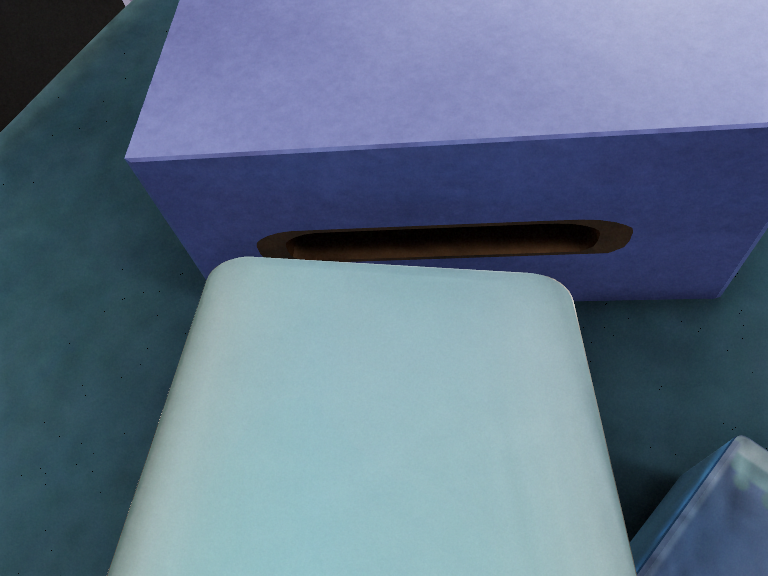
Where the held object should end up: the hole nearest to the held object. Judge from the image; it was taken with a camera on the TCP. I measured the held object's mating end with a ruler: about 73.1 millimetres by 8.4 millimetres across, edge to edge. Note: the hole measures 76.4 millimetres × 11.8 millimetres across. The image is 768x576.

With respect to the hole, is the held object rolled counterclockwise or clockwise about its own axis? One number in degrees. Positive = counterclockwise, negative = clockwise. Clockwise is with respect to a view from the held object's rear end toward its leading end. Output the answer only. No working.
-9
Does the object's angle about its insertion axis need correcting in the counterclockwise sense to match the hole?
Yes.
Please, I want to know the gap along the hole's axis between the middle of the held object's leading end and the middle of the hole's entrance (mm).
19.6
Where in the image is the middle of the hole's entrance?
[438, 242]
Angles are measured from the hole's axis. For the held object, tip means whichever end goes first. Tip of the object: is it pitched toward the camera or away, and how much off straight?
Away, 12°
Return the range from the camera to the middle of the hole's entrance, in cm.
15.1 cm
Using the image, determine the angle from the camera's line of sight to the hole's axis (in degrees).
54
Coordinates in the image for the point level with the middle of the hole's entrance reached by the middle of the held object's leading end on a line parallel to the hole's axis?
[392, 196]
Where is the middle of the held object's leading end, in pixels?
[389, 270]
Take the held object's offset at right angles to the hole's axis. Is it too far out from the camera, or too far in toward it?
Too far in toward the camera, 17.4 mm.
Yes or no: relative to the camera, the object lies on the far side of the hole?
No
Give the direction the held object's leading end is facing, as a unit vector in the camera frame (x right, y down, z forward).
[0.03, -0.73, 0.69]
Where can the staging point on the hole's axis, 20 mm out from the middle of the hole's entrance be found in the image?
[439, 313]
